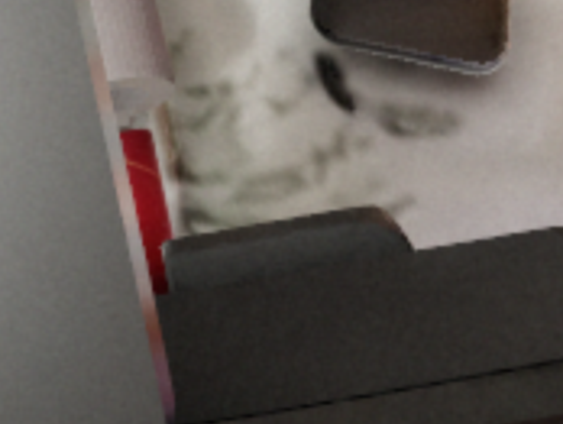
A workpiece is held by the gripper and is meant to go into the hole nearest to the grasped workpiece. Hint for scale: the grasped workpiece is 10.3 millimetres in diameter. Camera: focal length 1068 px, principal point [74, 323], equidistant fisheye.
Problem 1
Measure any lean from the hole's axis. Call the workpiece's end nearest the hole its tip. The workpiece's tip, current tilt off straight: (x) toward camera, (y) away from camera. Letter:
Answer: x

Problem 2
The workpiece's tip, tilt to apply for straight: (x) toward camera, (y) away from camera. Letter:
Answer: y

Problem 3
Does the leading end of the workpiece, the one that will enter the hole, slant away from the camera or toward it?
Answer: toward
